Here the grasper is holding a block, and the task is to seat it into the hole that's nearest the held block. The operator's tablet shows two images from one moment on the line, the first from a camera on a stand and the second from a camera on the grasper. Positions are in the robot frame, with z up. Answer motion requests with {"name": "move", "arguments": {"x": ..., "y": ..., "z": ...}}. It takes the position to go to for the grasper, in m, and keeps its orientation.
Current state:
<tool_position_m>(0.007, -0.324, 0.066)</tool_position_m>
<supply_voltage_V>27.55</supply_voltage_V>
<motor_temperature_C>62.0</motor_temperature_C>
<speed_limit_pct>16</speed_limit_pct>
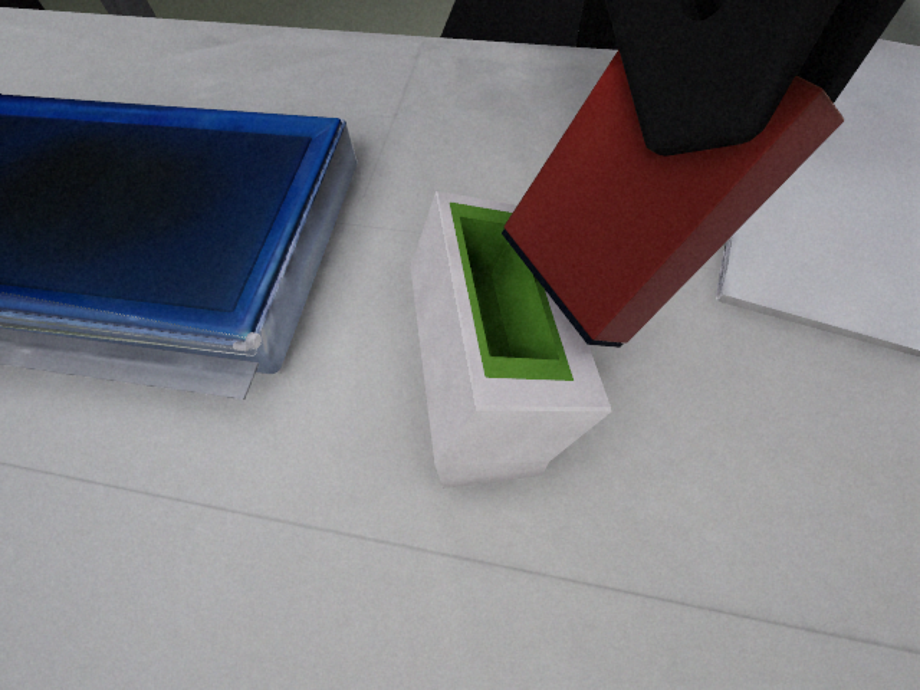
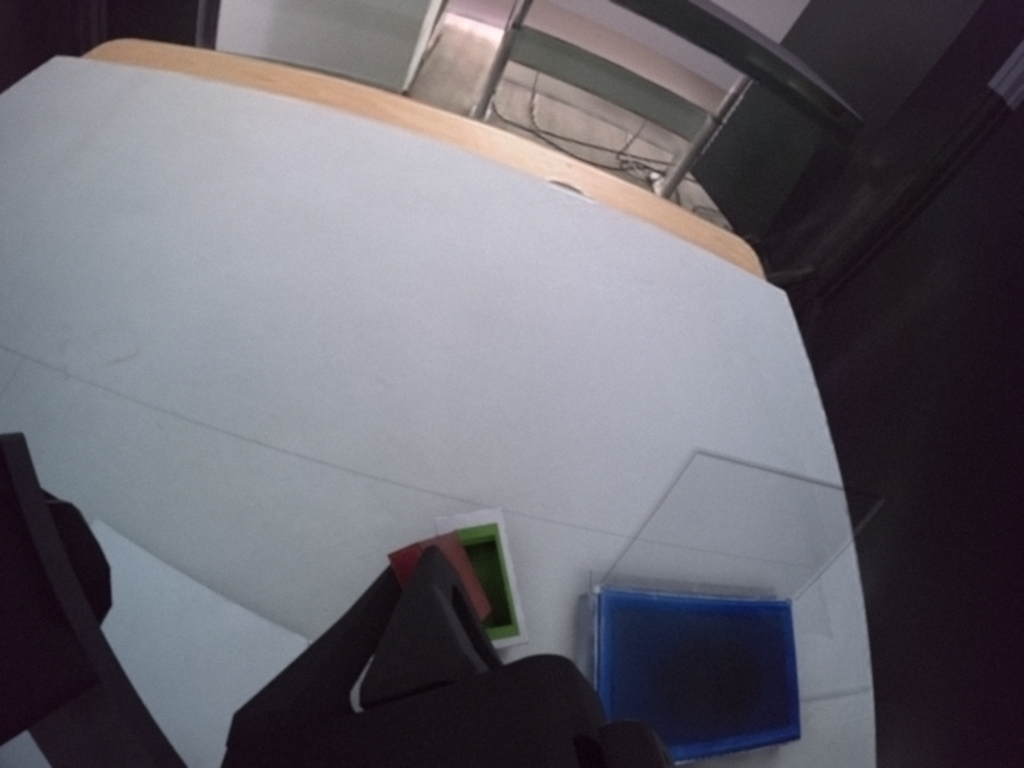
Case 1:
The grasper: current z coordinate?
0.066
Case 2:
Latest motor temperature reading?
62.0 C
